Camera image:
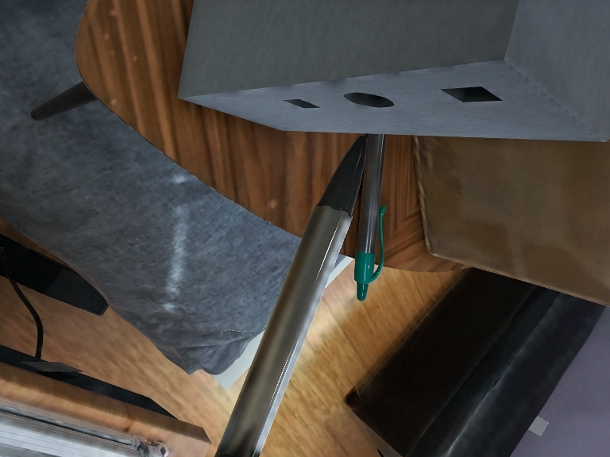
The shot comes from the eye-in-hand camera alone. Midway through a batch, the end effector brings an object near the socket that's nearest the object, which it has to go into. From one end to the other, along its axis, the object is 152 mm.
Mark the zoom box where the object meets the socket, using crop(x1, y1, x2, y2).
crop(250, 50, 500, 300)
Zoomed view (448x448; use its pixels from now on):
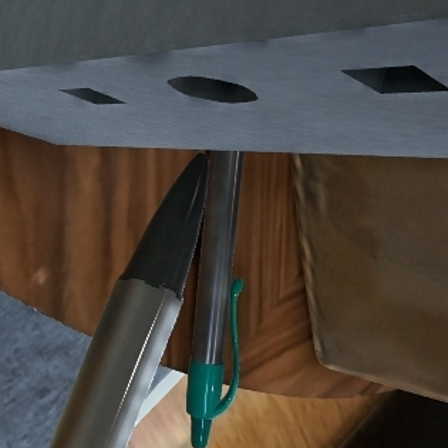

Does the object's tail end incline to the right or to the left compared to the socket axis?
left

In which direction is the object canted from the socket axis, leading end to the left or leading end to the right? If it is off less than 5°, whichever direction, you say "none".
right

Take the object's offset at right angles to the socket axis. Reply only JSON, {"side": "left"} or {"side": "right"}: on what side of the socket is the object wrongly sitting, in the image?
{"side": "right"}

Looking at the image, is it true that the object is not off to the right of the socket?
No

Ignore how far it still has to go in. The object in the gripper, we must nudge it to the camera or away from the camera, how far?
Away from the camera, 2.3 mm.

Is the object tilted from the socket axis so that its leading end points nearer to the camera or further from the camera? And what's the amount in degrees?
12° further

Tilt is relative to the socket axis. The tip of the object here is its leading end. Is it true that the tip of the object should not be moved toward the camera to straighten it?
No

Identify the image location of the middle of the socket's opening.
[212, 90]

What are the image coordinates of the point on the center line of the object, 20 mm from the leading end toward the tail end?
[146, 298]

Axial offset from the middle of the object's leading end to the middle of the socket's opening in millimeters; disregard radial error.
8.7 mm

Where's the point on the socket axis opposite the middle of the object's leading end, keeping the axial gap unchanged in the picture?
[197, 156]

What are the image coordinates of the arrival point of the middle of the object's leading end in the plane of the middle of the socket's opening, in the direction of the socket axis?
[218, 87]
